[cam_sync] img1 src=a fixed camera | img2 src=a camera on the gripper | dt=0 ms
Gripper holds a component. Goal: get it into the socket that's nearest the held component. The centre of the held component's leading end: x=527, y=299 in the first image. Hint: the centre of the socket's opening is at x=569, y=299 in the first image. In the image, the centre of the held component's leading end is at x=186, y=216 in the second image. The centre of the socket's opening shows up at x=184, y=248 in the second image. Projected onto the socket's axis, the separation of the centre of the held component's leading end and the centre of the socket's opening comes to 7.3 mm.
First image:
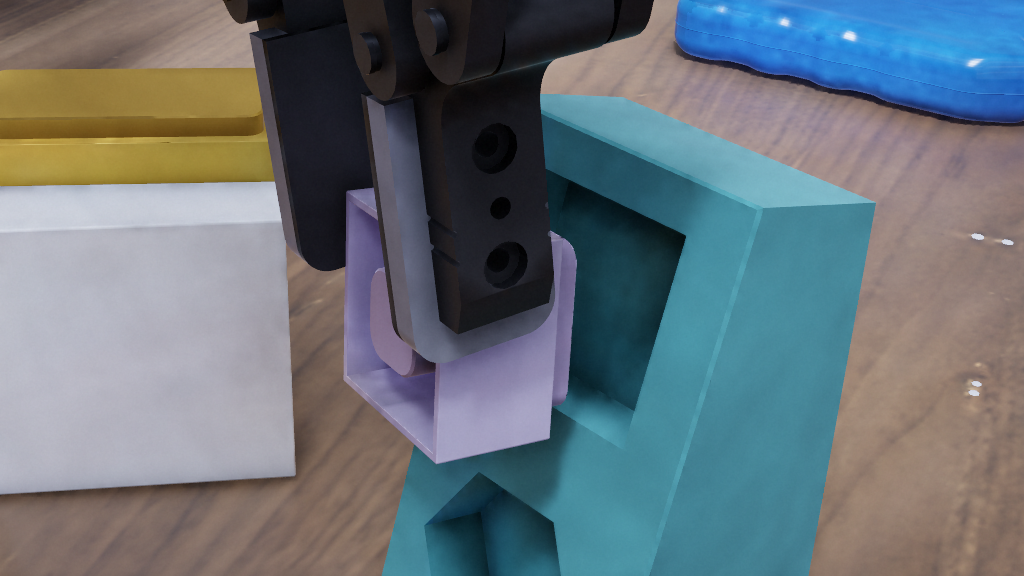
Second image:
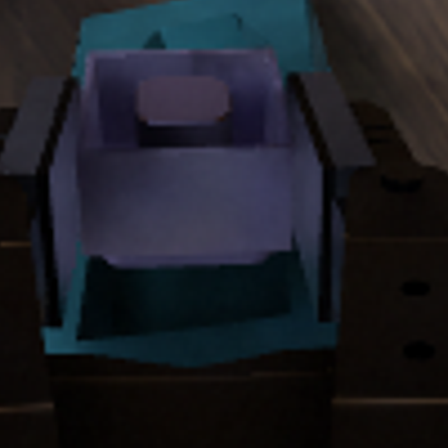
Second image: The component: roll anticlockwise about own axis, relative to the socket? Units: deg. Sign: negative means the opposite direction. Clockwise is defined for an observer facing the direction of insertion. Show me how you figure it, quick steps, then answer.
Across its leading end, its midline runs from x=106, y=218 to x=266, y=214
Matched to the socket, that would run from x=107, y=214 to x=266, y=218
So it's rolled about 5° anticlockwise
Final answer: 5
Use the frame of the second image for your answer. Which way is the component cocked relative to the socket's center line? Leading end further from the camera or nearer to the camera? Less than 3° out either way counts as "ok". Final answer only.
nearer
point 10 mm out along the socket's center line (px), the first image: x=527, y=304
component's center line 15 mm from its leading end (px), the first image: x=442, y=314
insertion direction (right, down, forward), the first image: [0.68, -0.07, 0.73]
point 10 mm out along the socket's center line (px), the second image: x=167, y=210
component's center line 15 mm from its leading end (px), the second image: x=184, y=143
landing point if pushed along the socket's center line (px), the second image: x=198, y=243
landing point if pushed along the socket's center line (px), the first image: x=558, y=296
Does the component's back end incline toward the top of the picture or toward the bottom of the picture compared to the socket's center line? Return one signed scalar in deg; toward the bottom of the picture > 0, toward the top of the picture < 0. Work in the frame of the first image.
3
